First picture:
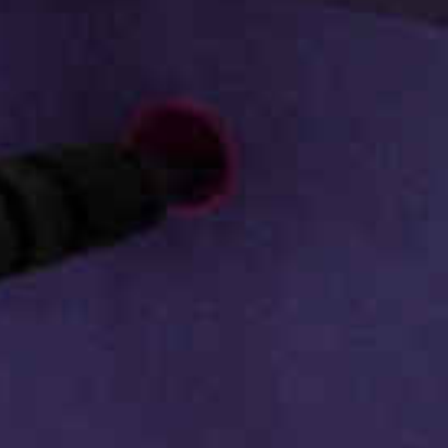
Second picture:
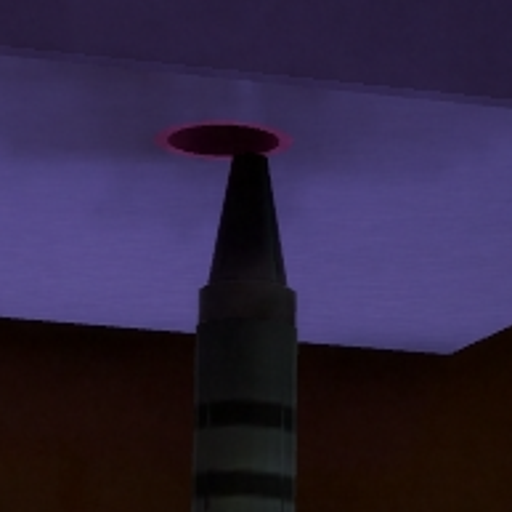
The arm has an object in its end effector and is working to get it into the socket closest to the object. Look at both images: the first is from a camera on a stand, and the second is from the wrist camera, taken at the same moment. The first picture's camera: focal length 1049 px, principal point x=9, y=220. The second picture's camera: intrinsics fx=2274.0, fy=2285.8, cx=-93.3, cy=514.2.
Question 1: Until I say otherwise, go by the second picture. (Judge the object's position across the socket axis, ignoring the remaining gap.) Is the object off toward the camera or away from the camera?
away from the camera

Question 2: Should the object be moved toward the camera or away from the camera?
toward the camera

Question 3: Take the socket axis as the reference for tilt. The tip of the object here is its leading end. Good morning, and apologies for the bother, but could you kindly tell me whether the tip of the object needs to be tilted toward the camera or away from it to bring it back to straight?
Toward

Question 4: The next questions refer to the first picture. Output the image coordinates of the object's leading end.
x=200, y=171

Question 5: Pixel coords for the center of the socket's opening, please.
x=179, y=158

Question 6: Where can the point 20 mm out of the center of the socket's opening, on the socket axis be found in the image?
x=35, y=220

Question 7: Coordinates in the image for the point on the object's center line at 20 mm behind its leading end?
x=54, y=210

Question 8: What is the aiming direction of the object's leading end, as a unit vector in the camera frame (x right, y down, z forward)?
[0.63, -0.17, 0.76]

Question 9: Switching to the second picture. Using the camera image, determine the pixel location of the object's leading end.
x=250, y=152

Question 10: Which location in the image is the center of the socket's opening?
x=223, y=141

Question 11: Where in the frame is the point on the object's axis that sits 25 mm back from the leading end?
x=244, y=451

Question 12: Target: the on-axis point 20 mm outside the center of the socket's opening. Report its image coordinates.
x=217, y=385

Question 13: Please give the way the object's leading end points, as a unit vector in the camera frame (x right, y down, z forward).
[0.05, -0.97, 0.22]

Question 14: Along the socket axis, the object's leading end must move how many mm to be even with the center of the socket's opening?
0.6 mm

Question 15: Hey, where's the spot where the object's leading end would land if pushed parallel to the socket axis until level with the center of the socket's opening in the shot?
x=250, y=145

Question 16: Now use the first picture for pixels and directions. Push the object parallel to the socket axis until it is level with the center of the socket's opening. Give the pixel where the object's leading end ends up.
x=203, y=169

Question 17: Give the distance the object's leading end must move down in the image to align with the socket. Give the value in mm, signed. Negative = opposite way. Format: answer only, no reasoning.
-1.6

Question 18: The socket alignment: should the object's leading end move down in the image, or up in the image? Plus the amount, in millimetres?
Up, 1.6 mm
